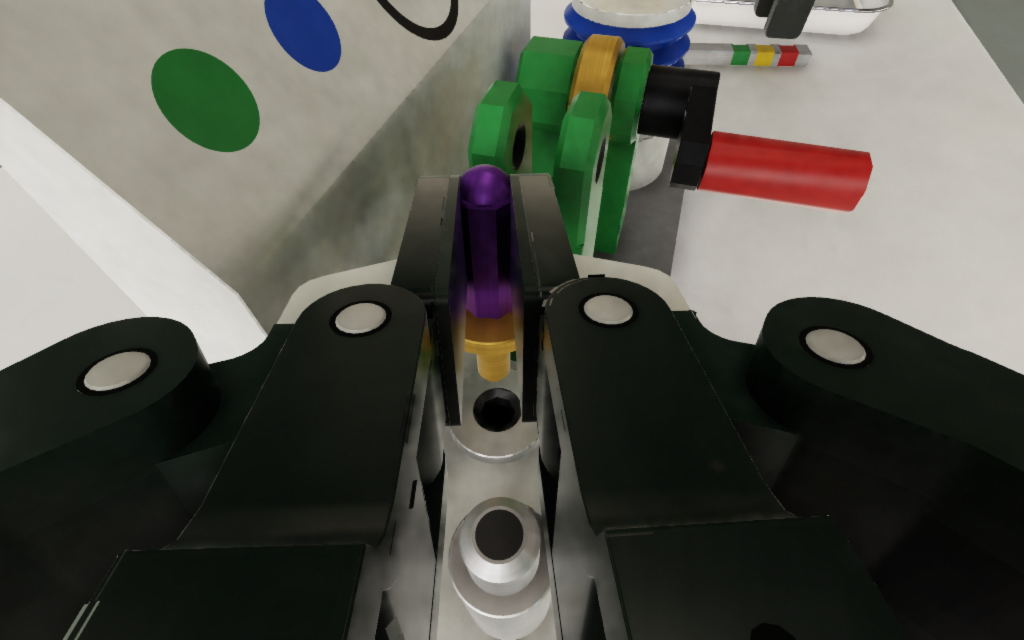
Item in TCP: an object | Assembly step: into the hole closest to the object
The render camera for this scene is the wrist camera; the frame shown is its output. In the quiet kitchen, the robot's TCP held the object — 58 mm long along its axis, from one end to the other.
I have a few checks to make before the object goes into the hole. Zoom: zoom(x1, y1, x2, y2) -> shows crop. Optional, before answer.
zoom(380, 280, 580, 480)
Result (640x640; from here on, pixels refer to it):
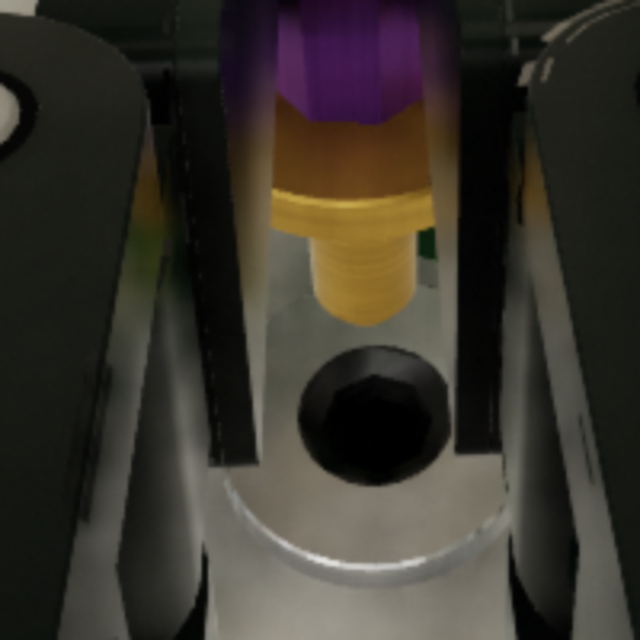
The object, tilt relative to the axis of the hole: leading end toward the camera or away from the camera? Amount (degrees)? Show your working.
Leading end at [366, 301]
30 mm back along its center line: [352, 37]
If it were straight, that would be at [340, 51]
The difference has a component of 13.2 px away from the camera
At about 11.81 px/mm, that's 13.2 / 11.81 = 1.1 mm
Its top leans asin(1.1 / 30) = 2° that way, so its leading end points toward the camera
=> 2° toward
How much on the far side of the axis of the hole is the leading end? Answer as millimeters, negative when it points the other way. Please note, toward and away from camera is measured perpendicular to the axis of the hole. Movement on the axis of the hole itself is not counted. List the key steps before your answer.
Leading end at [366, 301], hole at [376, 413]
Gap along the axis ≈ 8.2 mm
Pushed straight in, it lands at [371, 354]
Its miss has a component of 59.2 px away from the camera
Scale that way ≈ 10.87 px/mm
Offset = 59.2 / 10.87 = 5.4 mm
=> 5.4
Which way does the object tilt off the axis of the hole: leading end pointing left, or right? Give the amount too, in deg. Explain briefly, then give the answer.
Leading end at [366, 301]
30 mm back along its center line: [352, 37]
If it were straight, that would be at [340, 51]
The difference has a component of 13.7 px right
At about 15.71 px/mm, that's 13.7 / 15.71 = 0.9 mm
Its top leans asin(0.9 / 30) = 2° that way, so its leading end points left
=> 2° left
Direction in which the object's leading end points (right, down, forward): [0.00, 0.65, 0.76]
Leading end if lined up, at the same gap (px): [370, 362]
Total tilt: 3°
